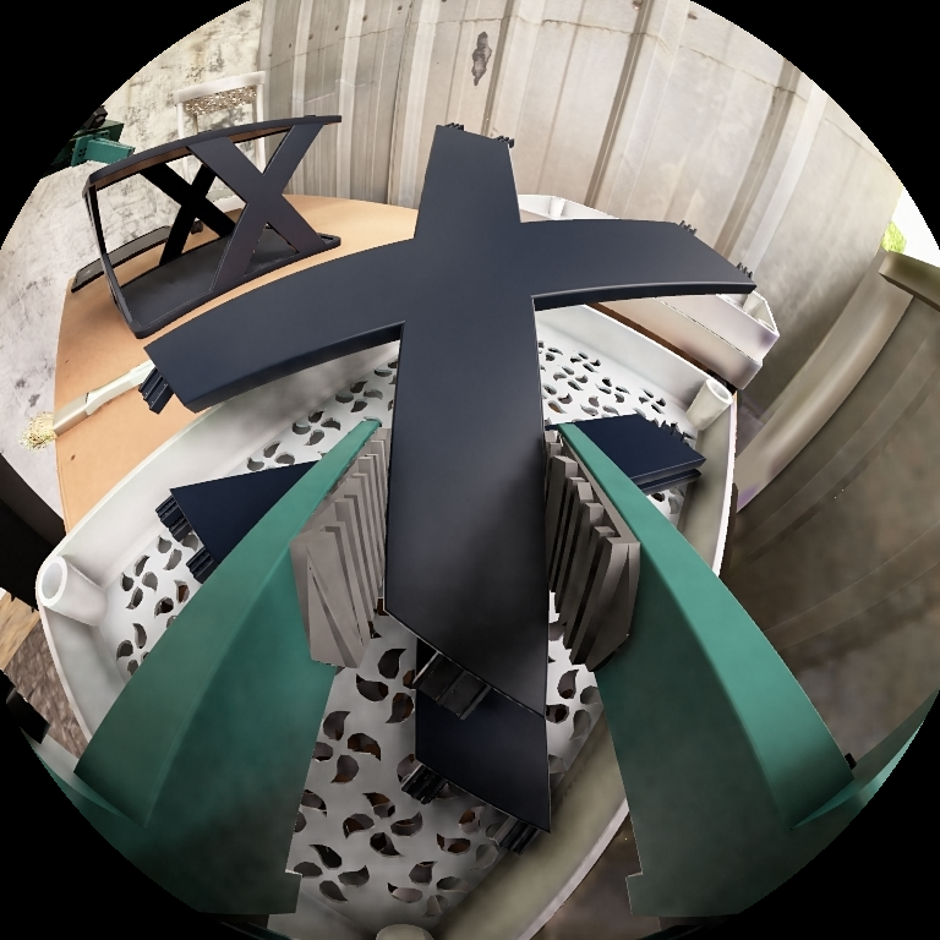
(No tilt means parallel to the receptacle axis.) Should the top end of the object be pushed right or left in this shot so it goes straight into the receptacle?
Right.
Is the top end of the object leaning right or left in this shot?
Left.
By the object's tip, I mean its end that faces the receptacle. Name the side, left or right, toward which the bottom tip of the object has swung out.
right
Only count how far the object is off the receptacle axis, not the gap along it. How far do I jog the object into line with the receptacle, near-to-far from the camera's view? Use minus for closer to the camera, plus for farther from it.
-28.0 mm
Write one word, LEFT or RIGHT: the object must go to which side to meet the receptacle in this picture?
RIGHT
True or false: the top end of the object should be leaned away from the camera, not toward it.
True
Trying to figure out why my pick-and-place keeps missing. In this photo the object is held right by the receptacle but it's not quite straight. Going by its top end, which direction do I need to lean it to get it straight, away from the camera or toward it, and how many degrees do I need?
Away from the camera, 24°
